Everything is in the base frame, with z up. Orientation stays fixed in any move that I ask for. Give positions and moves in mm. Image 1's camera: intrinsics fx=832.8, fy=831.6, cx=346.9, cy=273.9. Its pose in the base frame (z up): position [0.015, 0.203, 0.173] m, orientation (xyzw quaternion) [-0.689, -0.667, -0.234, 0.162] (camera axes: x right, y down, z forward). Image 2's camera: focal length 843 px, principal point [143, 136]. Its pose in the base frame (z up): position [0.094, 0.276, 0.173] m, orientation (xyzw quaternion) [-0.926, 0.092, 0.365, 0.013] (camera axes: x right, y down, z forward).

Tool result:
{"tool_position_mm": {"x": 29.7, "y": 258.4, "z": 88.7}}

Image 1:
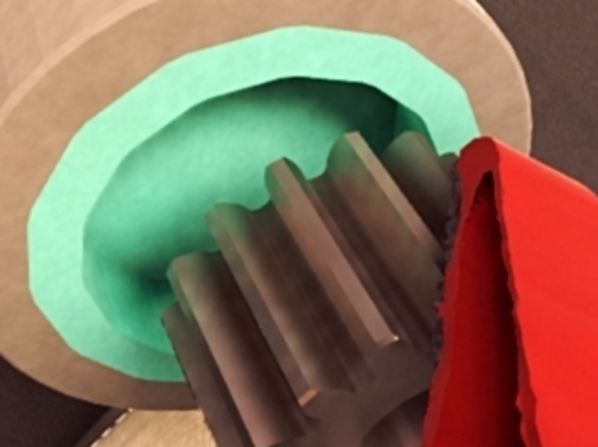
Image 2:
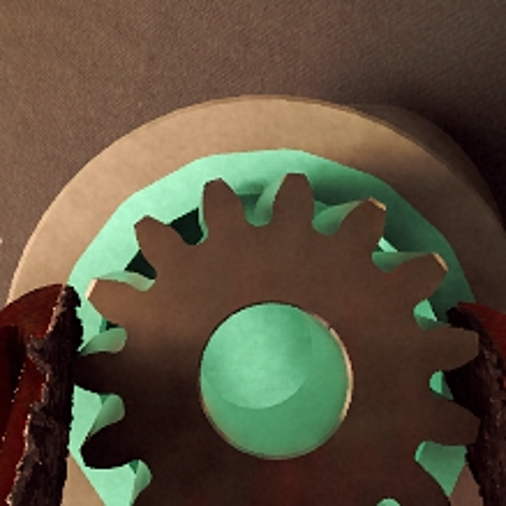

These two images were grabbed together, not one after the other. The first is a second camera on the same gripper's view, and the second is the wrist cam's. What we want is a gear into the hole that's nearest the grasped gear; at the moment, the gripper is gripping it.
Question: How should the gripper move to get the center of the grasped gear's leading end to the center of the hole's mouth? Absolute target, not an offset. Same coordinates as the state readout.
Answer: {"x": 26.6, "y": 254.7, "z": 82.4}
